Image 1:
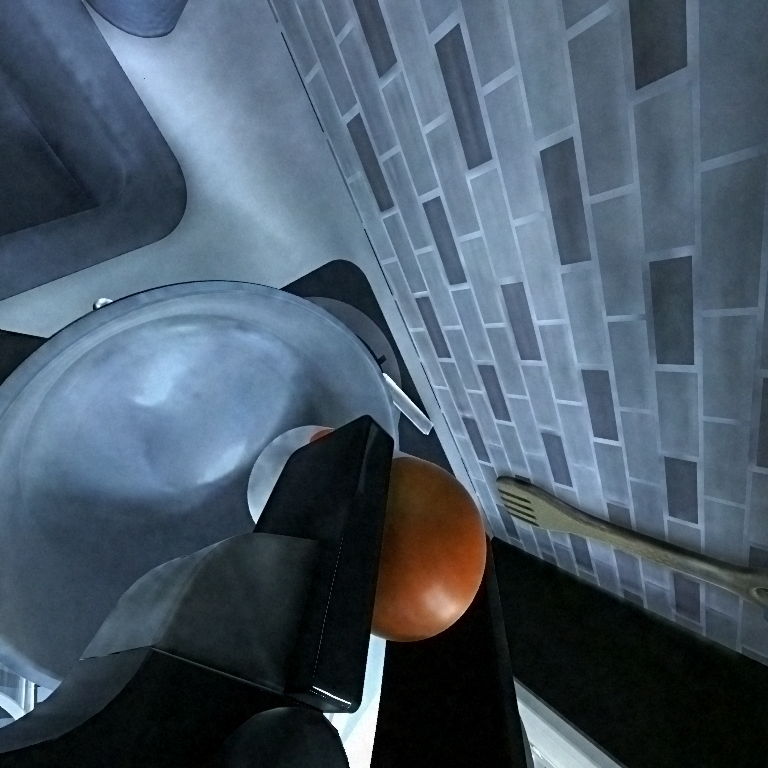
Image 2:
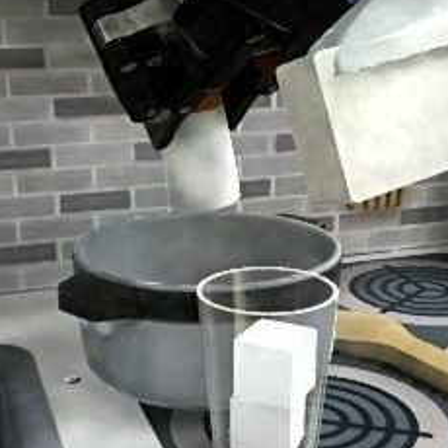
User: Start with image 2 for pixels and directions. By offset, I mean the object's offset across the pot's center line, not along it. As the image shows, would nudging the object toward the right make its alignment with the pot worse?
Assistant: No

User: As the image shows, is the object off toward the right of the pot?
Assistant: No

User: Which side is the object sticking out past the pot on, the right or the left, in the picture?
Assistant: left

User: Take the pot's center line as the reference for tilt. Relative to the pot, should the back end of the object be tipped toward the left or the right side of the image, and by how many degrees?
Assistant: Toward the right side, 7 degrees

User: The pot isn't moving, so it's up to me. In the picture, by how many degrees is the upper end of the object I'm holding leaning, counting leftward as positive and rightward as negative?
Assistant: 7°

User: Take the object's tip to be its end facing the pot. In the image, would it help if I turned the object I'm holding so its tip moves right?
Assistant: No

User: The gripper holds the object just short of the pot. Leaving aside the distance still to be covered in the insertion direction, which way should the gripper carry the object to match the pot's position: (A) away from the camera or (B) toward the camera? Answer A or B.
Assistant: B

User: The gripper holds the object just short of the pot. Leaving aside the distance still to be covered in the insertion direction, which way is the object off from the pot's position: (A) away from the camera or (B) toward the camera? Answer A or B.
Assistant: A

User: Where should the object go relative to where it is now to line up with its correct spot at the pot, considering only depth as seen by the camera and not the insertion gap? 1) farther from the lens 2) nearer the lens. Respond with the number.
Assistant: 2

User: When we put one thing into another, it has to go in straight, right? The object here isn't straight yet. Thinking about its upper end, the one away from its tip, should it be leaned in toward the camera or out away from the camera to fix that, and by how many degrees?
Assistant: Out away from the camera, 4 degrees.

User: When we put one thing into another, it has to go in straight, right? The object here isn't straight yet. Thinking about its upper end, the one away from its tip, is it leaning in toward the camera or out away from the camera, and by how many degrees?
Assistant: In toward the camera, 4 degrees.
